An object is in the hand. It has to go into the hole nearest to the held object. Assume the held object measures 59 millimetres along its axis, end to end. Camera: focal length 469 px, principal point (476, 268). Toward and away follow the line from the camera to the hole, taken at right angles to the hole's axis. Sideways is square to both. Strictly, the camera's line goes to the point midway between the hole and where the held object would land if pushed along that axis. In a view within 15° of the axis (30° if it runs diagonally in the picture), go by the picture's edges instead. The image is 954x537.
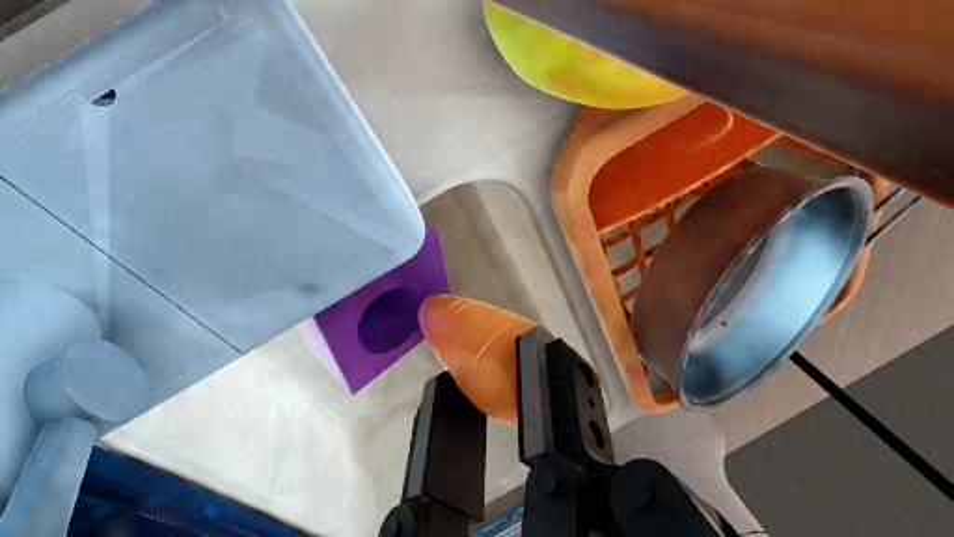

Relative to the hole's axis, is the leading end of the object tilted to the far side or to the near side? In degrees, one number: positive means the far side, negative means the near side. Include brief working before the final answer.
Leading end at (424, 305)
30 mm back along its center line: (483, 348)
If it were straight, that would be at (484, 349)
The difference has a component of 0.9 px to the near side
At about 1.51 px/mm, that's 0.9 / 1.51 = 0.6 mm
Its tail end leans asin(0.6 / 30) = 1° that way, so its leading end points to the far side
So: 1
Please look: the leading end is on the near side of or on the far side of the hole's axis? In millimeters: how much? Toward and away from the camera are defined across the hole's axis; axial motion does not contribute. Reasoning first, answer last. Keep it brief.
Leading end at (424, 305), hole at (392, 320)
Gap along the axis ≈ 0.3 mm
Pushed straight in, it lands at (424, 304)
Its miss has a component of 15.2 px to the far side
Scale that way ≈ 1.79 px/mm
Offset = 15.2 / 1.79 = 8.5 mm
So: Far side, 8.5 mm
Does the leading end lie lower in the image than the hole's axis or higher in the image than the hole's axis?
Higher
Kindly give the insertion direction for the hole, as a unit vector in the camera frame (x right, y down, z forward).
[-0.70, -0.43, 0.57]
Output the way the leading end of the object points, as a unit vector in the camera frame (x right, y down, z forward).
[-0.70, -0.41, 0.59]
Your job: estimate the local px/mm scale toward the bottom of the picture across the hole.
3.0
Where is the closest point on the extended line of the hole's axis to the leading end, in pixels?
(392, 320)
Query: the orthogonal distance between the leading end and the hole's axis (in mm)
13.9 mm
